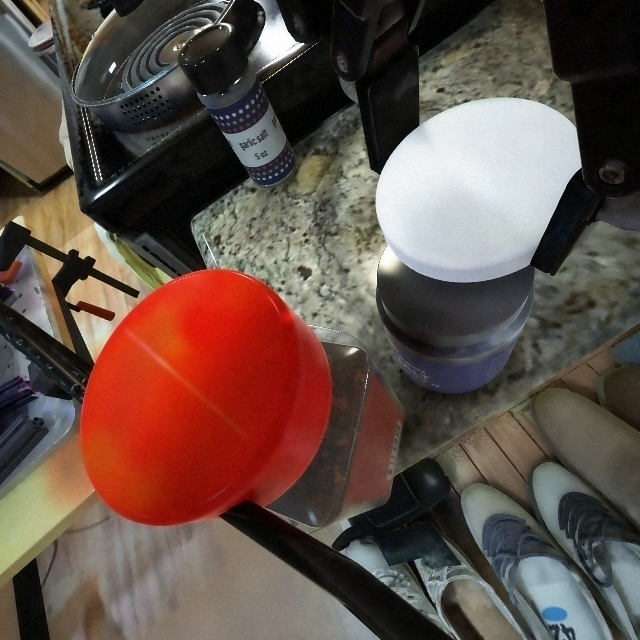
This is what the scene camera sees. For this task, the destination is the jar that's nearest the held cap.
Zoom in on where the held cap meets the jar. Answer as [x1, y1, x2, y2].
[260, 90, 640, 470]
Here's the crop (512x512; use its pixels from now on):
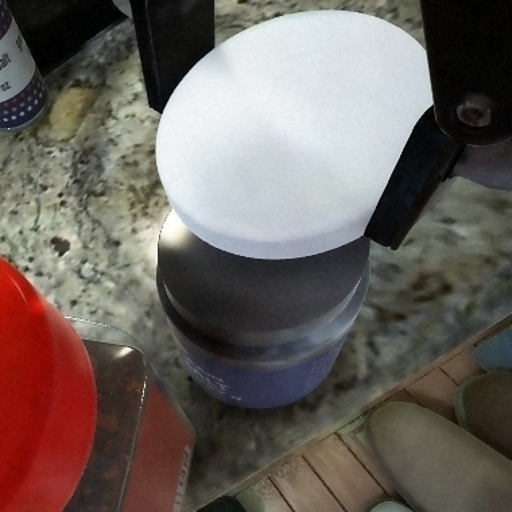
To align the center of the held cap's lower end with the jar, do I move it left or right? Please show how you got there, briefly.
Bottom at x=283, y=145, jar at x=255, y=239
Gap along the axis ≈ 17.6 mm
Pushed straight on, it lands at x=280, y=187
Its miss has a component of 23.1 px right
Scale that way ≈ 3.63 px/mm
Offset = 23.1 / 3.63 = 6.4 mm
Answer: left
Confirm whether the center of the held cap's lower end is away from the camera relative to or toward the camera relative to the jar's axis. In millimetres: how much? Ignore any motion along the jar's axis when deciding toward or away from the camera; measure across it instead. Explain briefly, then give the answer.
Bottom at x=283, y=145, jar at x=255, y=239
Gap along the axis ≈ 17.6 mm
Pushed straight on, it lands at x=280, y=187
Its miss has a component of 51.1 px away from the camera
Scale that way ≈ 2.81 px/mm
Offset = 51.1 / 2.81 = 18.2 mm
Answer: away, 18.2 mm
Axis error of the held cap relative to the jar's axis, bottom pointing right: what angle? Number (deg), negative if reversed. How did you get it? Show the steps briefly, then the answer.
Bottom at x=283, y=145
10 mm back along its center line: x=283, y=122
If it were straight, that would be at x=285, y=117
The difference has a component of 2.0 px left
At about 4.38 px/mm, that's 2.0 / 4.38 = 0.5 mm
Its tail end leans asin(0.5 / 10) = 3° that way, so its bottom points right
Answer: 3
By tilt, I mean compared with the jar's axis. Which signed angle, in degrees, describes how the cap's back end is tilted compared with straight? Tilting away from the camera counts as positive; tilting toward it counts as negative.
-9°
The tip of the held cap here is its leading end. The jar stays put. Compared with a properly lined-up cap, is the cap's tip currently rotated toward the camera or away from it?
The tip is rotated 9° away from the camera.
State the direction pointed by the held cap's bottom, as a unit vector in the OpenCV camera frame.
[0.39, 0.27, 0.88]
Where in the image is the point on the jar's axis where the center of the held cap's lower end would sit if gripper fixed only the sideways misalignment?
x=255, y=203
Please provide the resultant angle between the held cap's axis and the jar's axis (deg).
9°
